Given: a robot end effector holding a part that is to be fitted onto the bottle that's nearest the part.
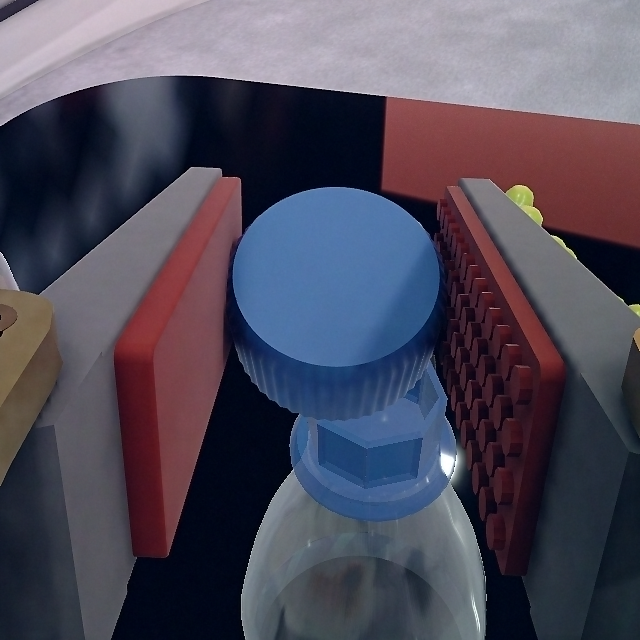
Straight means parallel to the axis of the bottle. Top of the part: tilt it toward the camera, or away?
Away
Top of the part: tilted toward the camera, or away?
Toward
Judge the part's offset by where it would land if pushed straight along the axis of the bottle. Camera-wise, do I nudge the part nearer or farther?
farther
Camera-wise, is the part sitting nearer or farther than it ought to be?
nearer
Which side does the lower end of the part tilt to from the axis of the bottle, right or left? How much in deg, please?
Left, 1.6°
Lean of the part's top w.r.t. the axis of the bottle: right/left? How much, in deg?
Right, 1.6°
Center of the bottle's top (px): [375, 390]
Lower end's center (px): [334, 324]
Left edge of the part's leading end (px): [234, 320]
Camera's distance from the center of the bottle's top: 12.8 cm
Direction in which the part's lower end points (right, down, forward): [0.01, 0.44, 0.90]
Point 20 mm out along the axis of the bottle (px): [380, 308]
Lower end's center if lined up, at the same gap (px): [380, 300]
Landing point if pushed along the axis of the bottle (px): [334, 413]
